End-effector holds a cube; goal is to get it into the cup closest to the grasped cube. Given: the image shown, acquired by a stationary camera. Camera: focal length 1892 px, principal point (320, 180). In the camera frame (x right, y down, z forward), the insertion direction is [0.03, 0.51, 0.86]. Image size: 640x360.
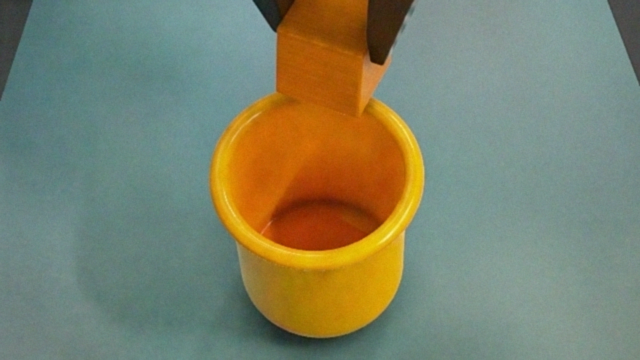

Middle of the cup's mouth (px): (316, 171)
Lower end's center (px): (333, 77)
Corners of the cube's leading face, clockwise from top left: (309, 35), (391, 61), (358, 120), (274, 92)
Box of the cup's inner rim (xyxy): [225, 94, 407, 251]
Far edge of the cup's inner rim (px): (312, 94)
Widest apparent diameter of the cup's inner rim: 182 px
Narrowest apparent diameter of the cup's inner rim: 155 px
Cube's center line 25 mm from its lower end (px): (336, 13)
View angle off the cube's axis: 44°
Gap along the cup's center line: 6 mm
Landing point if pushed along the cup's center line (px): (334, 89)

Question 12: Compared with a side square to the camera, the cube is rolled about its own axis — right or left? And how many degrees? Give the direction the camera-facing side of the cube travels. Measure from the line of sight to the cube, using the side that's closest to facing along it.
Left, 20°

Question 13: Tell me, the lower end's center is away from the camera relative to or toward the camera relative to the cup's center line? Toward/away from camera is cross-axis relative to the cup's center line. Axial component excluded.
Away

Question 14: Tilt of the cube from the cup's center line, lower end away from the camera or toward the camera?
Toward

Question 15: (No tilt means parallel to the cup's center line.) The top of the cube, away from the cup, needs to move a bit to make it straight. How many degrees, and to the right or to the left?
4° to the left

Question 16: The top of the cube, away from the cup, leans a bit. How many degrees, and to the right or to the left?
4° to the right
